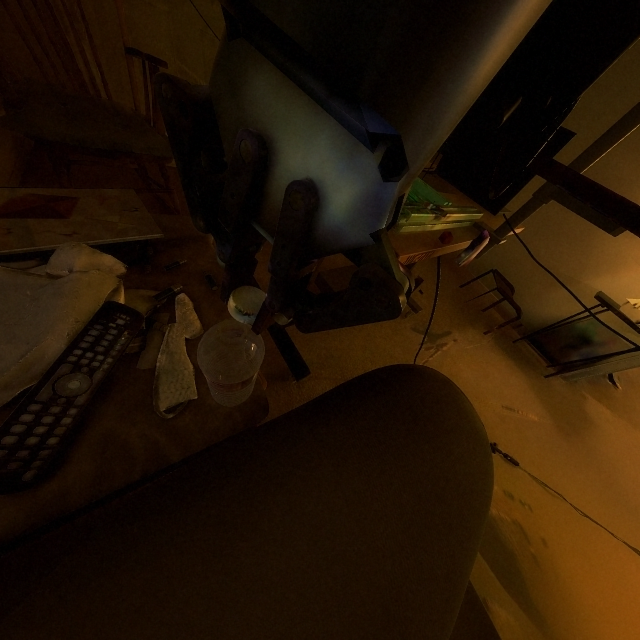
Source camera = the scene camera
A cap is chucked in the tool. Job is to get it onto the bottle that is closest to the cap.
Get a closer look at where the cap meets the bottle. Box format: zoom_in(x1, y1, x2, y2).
zoom_in(200, 280, 300, 380)
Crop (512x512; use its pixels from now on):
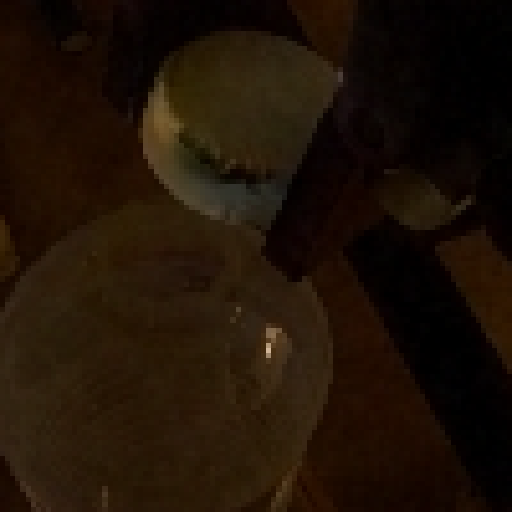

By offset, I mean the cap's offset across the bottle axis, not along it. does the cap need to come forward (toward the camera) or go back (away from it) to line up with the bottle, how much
back, 2.3 mm

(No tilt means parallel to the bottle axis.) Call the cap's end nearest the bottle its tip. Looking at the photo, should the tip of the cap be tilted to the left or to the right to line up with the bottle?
To the right.

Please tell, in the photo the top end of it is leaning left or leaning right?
right

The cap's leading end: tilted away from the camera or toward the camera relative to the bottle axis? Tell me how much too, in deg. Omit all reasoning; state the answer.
1° toward

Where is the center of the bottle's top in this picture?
(168, 248)

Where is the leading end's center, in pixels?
(248, 145)

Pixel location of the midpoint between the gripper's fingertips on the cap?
(252, 158)

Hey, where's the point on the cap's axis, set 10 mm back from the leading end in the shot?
(266, 104)

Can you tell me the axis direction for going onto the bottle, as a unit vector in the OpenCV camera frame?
[-0.34, 0.54, 0.76]

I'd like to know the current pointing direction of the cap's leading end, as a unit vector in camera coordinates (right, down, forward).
[-0.51, 0.54, 0.67]

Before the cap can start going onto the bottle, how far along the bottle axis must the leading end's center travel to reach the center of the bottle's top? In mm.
34.3 mm

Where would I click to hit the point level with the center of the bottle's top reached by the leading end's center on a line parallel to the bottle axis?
(236, 261)

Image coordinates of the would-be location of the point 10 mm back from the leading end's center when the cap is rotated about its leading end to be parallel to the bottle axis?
(252, 103)

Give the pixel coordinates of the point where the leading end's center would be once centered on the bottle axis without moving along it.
(168, 128)
